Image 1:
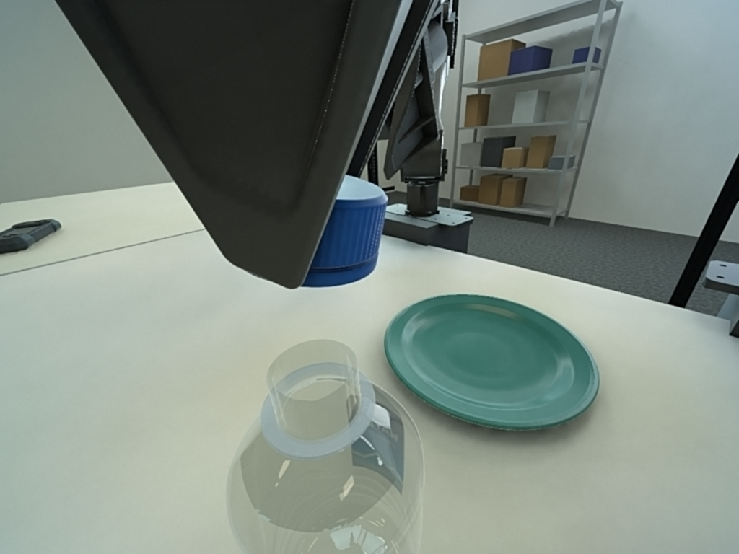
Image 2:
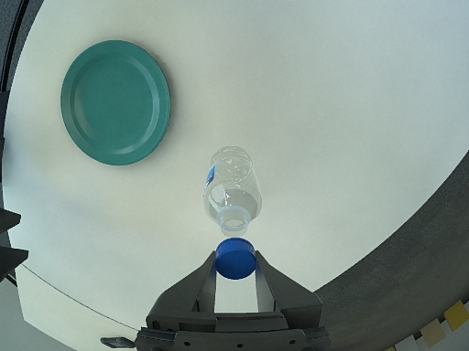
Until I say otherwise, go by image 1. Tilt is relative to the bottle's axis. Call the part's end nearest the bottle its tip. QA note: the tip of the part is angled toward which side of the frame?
Left

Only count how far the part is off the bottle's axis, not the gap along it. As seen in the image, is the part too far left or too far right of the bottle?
Too far right

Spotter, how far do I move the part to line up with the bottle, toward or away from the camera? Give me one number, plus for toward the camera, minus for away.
-1.0 mm

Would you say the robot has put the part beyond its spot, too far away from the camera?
No

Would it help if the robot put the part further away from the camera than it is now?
Yes

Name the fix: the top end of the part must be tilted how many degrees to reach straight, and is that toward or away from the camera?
5 degrees away from the camera

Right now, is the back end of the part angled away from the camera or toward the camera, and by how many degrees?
Toward the camera, 5 degrees
